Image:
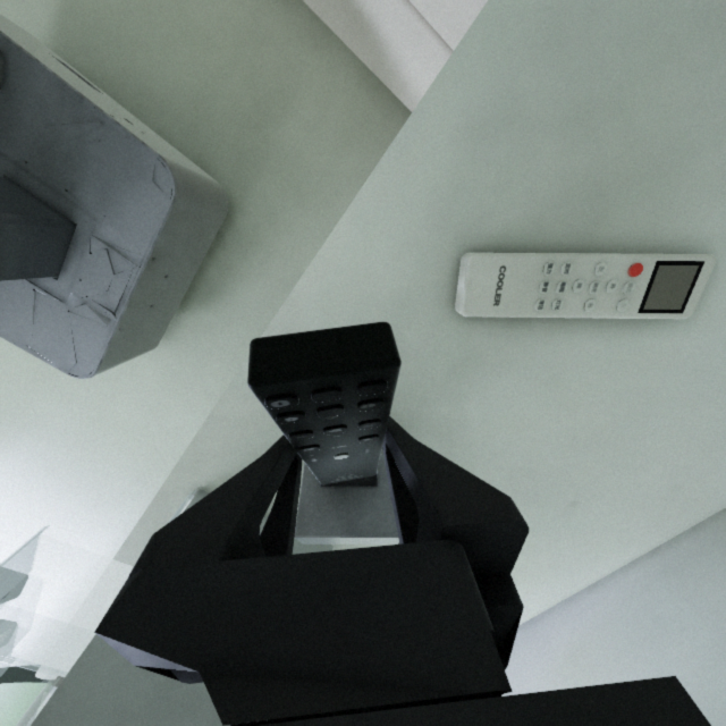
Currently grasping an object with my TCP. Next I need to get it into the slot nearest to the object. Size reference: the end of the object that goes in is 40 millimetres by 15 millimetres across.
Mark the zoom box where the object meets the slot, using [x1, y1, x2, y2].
[220, 320, 450, 550]
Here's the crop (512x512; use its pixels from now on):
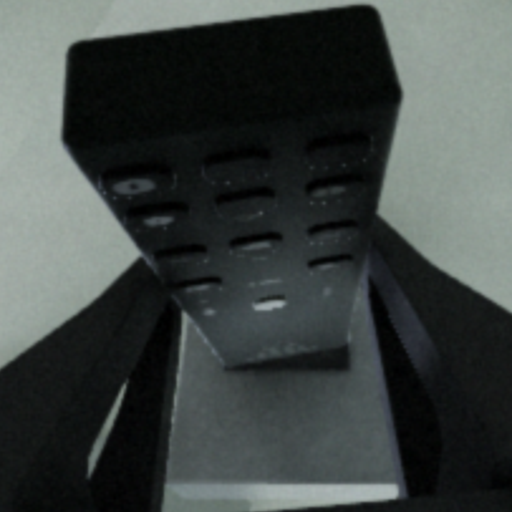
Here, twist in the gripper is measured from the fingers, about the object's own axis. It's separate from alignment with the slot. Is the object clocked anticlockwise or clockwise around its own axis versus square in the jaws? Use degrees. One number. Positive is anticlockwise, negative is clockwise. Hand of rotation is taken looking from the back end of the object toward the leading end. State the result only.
5
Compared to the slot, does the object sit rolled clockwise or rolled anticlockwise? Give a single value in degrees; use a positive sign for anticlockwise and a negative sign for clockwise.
10
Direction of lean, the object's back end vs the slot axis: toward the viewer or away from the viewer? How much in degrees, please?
8° toward
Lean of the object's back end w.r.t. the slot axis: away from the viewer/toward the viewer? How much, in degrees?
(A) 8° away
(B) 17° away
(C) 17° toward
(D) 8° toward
D
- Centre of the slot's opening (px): [285, 341]
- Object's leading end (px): [283, 333]
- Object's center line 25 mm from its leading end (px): [279, 315]
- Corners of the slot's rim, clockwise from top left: [223, 313], [349, 313], [351, 370], [217, 371]
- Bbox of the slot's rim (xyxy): [217, 313, 351, 371]
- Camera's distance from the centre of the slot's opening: 22.6 cm
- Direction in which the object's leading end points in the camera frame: [-0.01, 0.53, 0.85]
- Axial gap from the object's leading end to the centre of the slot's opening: 9 mm
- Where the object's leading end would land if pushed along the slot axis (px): [284, 342]
